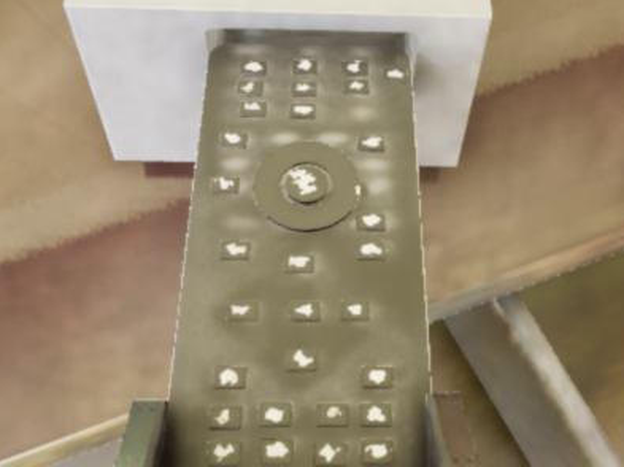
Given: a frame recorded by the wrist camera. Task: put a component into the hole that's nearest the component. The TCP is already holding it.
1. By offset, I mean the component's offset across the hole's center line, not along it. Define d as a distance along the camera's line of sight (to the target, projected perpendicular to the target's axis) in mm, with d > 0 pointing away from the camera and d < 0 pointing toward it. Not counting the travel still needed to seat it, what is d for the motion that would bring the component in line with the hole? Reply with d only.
-1.9

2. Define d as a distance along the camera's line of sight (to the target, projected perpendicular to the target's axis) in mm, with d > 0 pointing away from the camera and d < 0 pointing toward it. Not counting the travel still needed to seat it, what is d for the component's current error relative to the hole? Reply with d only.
1.9
